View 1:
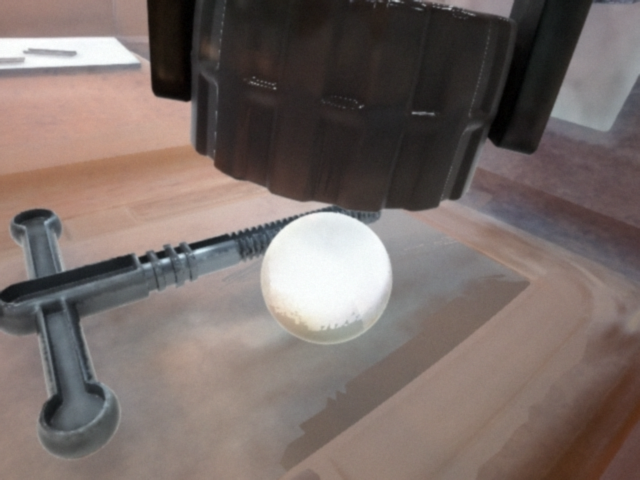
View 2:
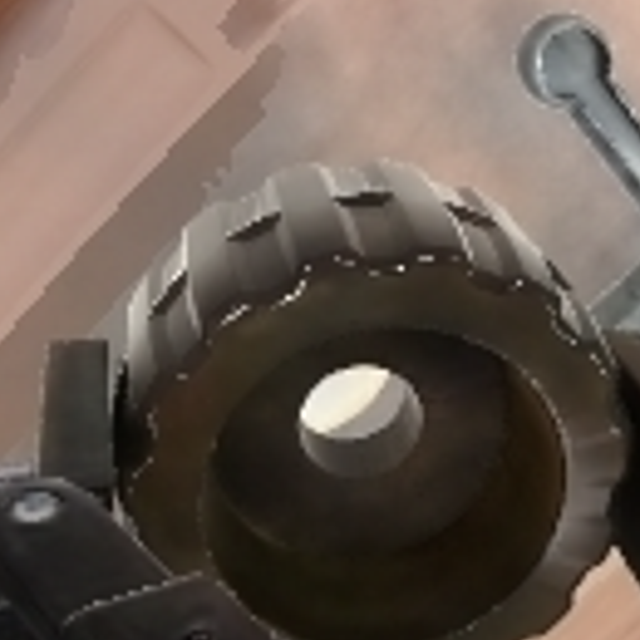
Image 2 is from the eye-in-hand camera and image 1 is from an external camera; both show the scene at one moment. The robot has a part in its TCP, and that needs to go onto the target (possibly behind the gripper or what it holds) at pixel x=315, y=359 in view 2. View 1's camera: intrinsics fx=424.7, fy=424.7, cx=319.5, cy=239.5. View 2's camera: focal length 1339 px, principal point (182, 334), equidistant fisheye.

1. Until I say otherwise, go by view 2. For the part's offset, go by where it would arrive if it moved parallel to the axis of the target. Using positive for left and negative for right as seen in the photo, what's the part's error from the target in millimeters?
+1 mm
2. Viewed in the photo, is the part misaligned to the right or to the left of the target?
Left
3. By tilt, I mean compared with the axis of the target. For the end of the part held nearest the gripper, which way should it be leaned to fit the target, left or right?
right
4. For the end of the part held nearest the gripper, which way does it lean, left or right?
left
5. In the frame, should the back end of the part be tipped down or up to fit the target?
up
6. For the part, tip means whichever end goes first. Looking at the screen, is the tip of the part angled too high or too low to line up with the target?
Too high
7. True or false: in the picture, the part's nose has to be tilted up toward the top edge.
False
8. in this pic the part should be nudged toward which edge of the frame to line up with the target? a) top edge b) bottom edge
b
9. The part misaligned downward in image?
No
